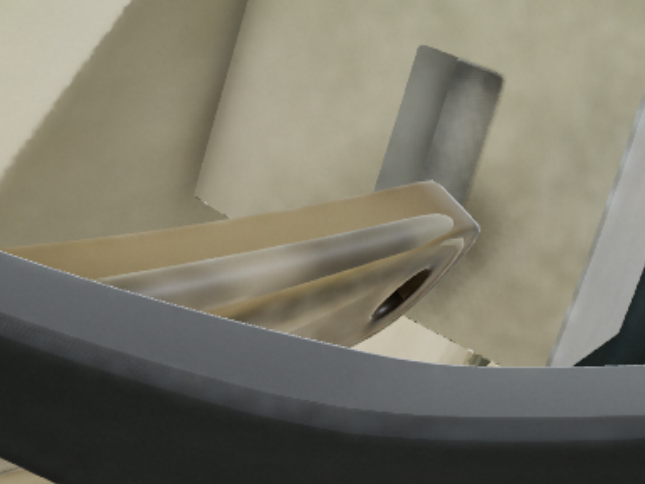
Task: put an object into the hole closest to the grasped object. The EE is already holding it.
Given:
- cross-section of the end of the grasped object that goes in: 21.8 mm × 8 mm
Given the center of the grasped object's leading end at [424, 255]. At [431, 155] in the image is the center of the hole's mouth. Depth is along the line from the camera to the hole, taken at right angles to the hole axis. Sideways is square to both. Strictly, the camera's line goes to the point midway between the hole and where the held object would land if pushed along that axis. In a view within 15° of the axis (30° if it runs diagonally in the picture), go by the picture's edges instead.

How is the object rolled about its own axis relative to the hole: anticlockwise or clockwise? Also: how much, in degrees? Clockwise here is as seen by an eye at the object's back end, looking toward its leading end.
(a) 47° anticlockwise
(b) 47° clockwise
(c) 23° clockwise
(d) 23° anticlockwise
c
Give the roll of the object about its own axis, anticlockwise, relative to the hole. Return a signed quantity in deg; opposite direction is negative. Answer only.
-23
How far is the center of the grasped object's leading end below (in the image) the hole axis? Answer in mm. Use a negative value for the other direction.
13
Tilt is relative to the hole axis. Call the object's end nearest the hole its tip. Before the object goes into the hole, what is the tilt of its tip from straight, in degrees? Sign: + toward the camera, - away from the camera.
-6°
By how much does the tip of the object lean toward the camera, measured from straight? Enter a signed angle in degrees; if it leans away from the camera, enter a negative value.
-6°
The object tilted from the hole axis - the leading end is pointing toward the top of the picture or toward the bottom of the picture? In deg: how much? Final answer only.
1° down
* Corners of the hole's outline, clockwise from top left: [419, 42], [505, 75], [442, 268], [361, 227]
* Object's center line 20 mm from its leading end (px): [349, 276]
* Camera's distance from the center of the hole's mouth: 13.1 cm
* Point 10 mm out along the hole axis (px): [391, 160]
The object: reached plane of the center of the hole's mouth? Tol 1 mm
No
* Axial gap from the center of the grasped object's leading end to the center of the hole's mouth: 6 mm
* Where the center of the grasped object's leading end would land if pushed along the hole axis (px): [446, 248]
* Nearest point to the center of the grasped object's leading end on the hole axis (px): [408, 158]
